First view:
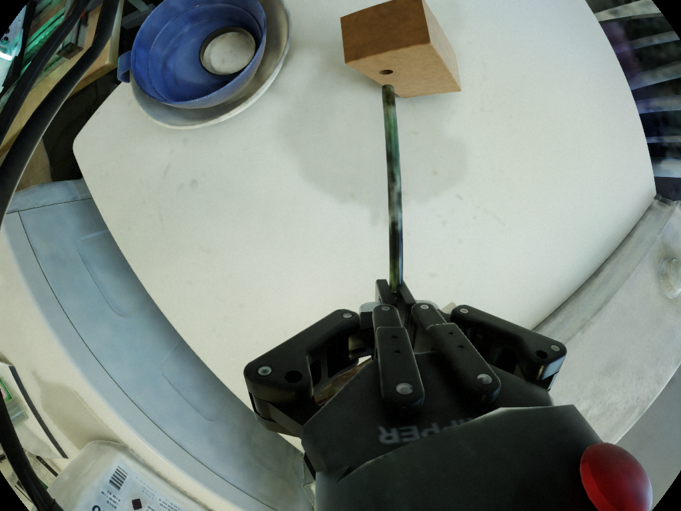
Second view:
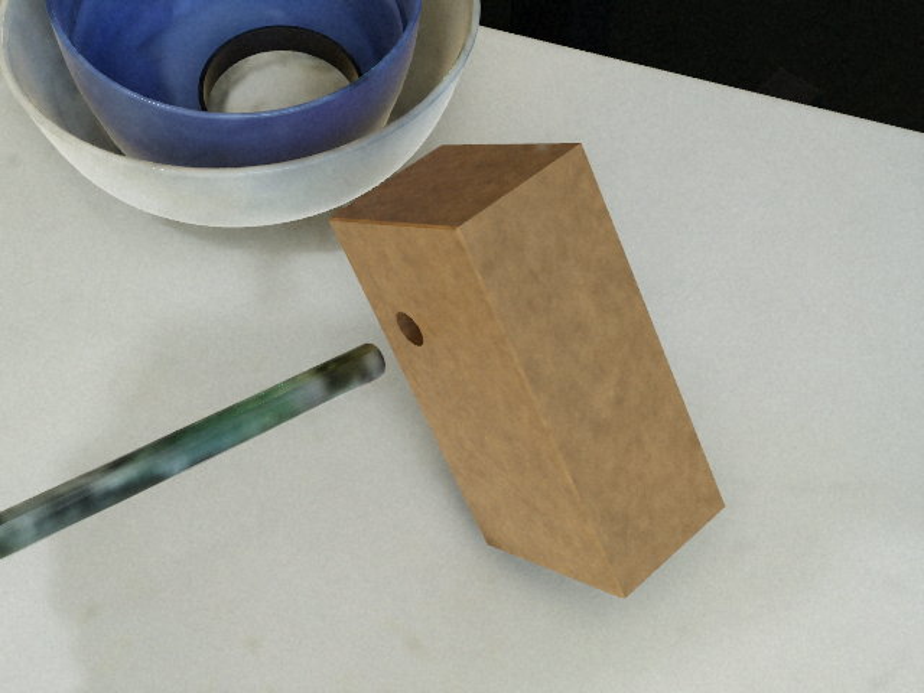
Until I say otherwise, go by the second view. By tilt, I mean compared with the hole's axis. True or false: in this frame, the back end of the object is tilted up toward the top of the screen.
True
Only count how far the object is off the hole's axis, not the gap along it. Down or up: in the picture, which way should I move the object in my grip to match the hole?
up
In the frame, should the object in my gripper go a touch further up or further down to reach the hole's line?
up
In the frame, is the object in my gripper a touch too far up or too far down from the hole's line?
down
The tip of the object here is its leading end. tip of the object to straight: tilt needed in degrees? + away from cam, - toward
-8°
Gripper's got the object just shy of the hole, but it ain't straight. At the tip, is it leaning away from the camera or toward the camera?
Away
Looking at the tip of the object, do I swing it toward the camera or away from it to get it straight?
Toward
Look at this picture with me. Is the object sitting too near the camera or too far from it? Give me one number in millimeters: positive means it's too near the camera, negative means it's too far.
-1.6 mm
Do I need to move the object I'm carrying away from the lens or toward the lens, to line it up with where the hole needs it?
I need to move it toward the lens.
